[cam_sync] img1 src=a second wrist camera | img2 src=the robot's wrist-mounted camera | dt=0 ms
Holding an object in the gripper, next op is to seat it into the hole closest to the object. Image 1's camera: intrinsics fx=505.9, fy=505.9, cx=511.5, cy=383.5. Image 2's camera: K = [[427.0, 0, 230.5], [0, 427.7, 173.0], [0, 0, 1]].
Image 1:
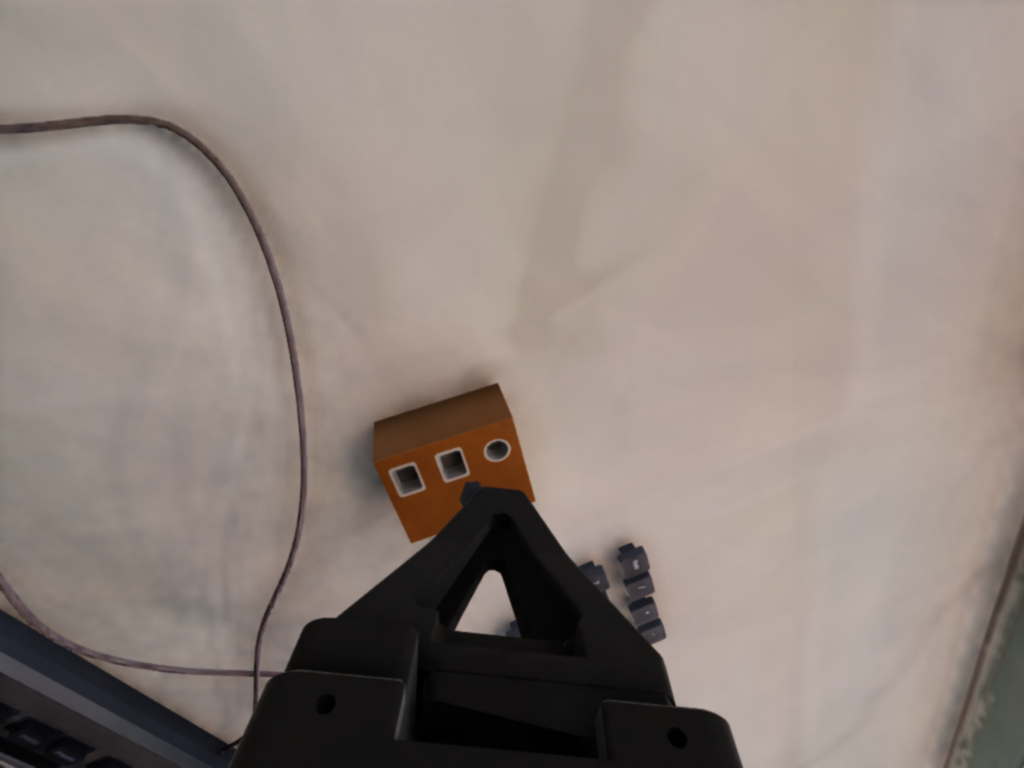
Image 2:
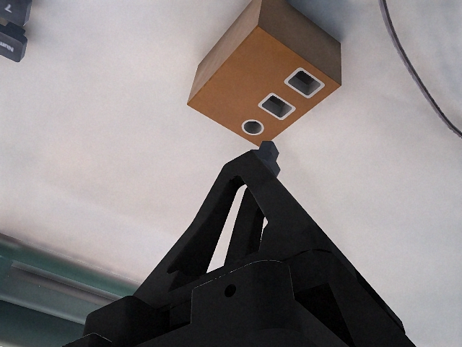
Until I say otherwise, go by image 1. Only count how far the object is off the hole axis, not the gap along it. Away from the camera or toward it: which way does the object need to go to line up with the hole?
away

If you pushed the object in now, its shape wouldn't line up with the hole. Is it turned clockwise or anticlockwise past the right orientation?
It's turned clockwise past it.

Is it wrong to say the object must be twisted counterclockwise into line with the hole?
No

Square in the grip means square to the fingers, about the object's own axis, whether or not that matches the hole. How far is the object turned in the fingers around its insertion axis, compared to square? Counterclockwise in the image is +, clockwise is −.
-12°

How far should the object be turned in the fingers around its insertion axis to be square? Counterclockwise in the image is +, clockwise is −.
12°

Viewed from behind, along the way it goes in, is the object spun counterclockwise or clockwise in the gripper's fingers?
clockwise

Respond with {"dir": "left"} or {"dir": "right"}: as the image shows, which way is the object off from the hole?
{"dir": "right"}

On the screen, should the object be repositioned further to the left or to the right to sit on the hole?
It should be repositioned further to the left.

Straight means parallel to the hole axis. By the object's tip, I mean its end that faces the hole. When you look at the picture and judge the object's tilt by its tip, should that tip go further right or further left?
The tip should go further right.

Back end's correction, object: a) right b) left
b

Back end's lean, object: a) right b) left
a
